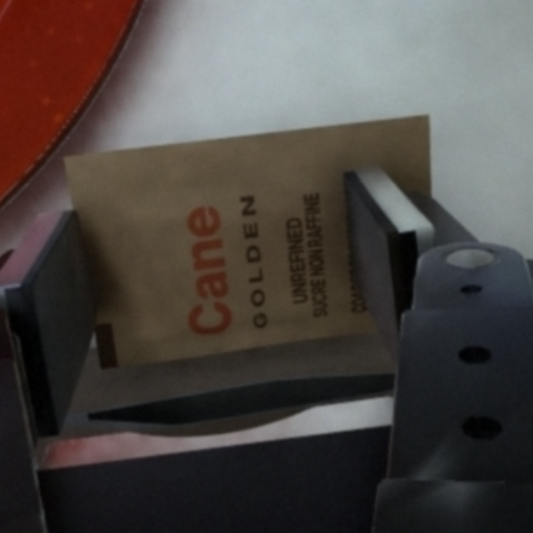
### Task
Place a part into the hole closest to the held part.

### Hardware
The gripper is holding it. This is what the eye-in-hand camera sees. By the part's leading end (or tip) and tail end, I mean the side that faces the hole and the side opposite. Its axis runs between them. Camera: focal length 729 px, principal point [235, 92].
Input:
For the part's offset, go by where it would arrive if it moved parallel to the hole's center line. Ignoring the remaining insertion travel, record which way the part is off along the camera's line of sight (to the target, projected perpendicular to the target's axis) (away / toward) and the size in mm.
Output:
Away, 7 mm
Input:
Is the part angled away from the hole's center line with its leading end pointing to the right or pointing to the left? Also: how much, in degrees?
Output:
0°
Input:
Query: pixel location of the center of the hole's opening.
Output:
[275, 394]
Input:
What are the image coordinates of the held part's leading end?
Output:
[269, 345]
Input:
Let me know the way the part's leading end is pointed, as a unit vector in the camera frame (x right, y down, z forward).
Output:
[0.10, 0.96, 0.27]
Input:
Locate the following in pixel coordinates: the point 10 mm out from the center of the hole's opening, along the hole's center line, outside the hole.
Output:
[270, 347]
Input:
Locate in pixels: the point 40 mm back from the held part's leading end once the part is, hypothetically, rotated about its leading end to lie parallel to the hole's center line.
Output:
[247, 148]
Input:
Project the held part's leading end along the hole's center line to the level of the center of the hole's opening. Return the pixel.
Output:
[272, 370]
